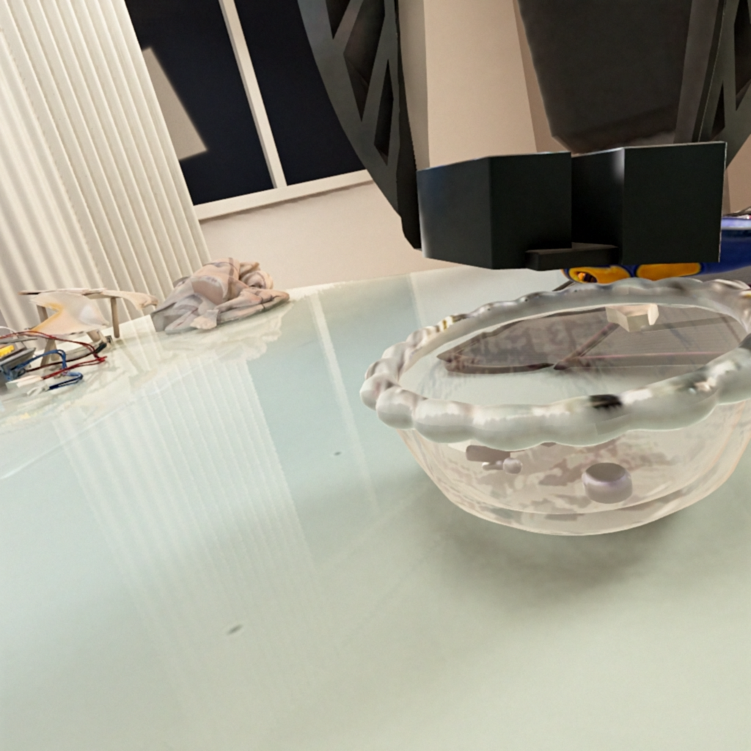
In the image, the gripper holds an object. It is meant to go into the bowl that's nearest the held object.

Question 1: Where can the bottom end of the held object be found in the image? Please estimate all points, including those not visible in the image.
(544, 254)
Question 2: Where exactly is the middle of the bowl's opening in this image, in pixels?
(555, 332)
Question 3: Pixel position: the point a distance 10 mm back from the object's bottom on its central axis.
(546, 199)
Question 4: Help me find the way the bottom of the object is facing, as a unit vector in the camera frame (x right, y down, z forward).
[0.05, 0.96, 0.29]
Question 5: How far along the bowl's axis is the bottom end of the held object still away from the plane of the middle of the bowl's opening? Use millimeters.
19.6 mm
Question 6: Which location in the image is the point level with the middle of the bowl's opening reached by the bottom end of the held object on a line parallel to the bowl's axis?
(560, 350)
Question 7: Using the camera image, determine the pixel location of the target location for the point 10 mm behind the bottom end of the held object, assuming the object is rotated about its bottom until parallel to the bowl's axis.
(535, 201)
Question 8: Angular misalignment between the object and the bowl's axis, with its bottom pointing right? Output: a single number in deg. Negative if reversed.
-11
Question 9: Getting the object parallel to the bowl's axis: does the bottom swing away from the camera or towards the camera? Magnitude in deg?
3 degrees away
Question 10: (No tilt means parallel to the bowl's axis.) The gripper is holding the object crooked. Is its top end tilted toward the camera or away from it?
away
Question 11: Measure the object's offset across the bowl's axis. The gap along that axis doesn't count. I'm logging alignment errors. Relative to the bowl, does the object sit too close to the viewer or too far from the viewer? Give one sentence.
It sits too close to the viewer.
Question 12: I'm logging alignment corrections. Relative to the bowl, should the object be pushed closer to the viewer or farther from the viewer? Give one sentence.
It should be pushed farther from the viewer.
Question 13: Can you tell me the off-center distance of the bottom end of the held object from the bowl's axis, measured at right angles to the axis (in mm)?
13.4
